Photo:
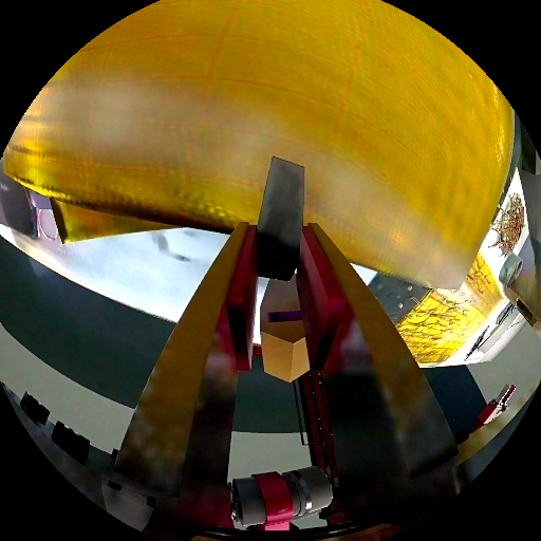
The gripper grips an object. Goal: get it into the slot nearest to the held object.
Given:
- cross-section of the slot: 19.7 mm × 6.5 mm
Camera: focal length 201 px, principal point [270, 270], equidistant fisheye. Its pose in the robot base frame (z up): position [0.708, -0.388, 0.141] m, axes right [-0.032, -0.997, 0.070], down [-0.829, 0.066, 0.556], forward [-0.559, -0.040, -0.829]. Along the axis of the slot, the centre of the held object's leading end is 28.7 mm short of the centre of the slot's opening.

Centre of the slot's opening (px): [289, 316]
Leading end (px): [277, 279]
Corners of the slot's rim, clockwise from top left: [269, 312], [307, 310], [310, 319], [270, 322]
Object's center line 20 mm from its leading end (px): [280, 228]
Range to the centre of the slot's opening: 10.1 cm
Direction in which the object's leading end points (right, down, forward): [-0.04, 0.87, 0.50]
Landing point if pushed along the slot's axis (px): [278, 328]
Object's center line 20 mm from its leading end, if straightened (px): [276, 230]
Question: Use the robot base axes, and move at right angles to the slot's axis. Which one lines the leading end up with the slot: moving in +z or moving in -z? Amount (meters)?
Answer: 0.007 m -z
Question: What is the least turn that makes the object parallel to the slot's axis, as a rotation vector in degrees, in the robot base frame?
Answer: [0, -4, 5]
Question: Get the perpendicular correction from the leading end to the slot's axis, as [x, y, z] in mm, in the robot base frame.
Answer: [0.0, -6.5, -7.4]
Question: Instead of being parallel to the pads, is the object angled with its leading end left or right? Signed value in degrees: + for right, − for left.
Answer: -2
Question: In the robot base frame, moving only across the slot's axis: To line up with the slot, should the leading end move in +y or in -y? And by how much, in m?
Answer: 0.007 m -y
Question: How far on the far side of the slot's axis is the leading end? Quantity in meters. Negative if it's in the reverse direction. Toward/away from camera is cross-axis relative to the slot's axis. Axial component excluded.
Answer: -0.008
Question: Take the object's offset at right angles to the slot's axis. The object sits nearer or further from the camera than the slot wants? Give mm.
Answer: Nearer, 8 mm.
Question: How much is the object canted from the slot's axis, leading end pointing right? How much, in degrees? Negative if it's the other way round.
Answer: -4
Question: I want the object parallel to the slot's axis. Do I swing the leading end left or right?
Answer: Right
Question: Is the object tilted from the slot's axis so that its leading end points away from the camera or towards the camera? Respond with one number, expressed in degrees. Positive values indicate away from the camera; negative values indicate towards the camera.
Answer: -5
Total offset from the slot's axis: 0.010 m
